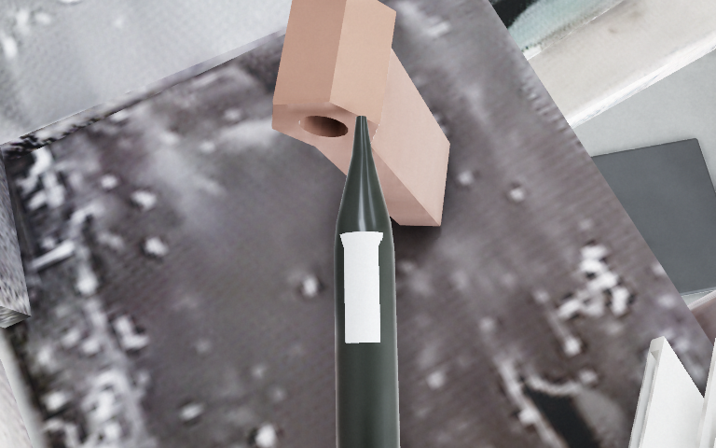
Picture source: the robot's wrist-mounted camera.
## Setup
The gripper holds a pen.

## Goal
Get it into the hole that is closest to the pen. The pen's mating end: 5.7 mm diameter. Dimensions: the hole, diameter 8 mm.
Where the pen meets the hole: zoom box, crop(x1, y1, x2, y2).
crop(180, 0, 520, 340)
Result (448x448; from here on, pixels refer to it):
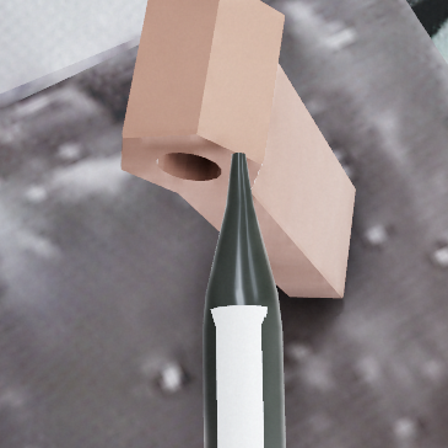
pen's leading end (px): (238, 154)
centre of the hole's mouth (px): (189, 167)
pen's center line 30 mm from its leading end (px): (244, 423)
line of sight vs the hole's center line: 67.0°
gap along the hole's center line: 1 mm
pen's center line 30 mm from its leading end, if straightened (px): (198, 418)
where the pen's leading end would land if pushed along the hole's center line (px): (240, 143)

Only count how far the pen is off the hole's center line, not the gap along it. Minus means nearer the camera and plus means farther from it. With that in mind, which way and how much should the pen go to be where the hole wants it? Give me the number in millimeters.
+9 mm

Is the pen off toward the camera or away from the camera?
toward the camera

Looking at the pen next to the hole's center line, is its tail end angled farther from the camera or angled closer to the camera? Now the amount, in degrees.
farther, 4.6°

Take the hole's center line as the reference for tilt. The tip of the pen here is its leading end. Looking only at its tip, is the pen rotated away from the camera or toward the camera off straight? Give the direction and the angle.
Toward the camera, 4.6°
